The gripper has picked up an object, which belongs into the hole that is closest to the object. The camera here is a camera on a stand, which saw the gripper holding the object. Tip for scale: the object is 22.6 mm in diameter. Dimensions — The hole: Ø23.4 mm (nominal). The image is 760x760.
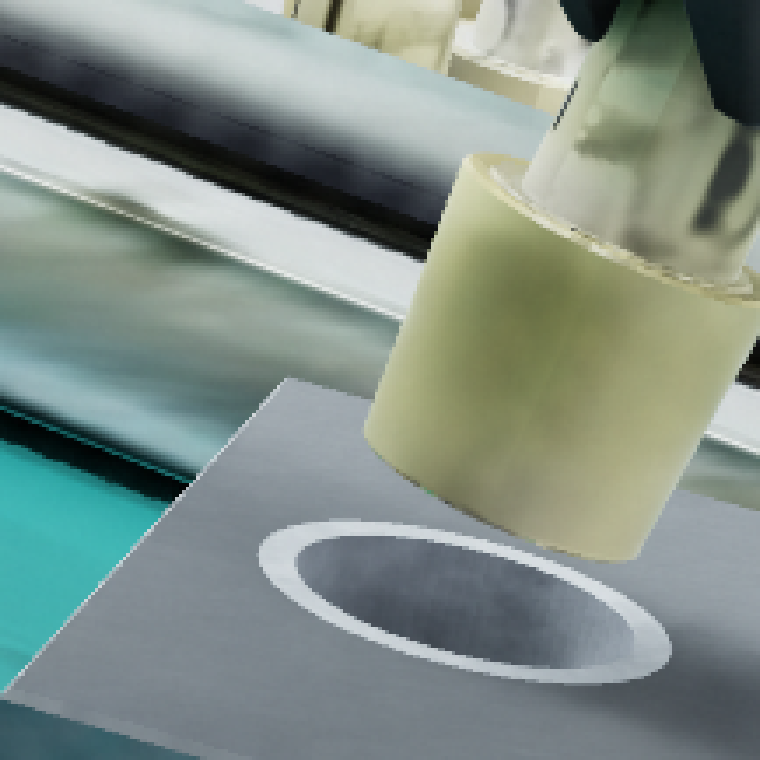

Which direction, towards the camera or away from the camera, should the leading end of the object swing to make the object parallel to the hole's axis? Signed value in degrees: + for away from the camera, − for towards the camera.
4

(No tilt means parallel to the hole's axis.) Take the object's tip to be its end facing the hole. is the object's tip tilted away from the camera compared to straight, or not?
no

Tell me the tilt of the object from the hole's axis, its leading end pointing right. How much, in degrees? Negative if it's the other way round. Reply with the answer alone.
-11

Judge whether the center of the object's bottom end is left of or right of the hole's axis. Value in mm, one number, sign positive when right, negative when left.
0.5

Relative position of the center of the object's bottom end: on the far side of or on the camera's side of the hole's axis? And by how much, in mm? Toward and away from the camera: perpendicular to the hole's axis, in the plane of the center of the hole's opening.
3.2 mm to the camera's side

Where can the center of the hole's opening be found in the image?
(465, 600)

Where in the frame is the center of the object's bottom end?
(498, 495)

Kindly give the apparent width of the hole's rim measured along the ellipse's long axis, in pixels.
349

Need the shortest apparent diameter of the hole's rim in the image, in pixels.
106

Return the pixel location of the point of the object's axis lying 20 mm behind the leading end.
(625, 219)

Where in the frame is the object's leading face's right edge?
(640, 559)

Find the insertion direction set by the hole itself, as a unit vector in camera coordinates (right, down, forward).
[-0.22, 0.95, 0.21]

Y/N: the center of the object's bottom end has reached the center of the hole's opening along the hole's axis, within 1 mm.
No

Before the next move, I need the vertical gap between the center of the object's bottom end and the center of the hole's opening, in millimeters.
8.5

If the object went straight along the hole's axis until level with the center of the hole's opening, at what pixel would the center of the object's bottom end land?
(468, 616)

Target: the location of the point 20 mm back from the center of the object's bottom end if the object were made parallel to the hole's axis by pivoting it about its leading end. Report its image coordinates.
(570, 205)

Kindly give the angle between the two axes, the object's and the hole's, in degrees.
11

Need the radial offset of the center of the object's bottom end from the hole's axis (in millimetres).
3.3
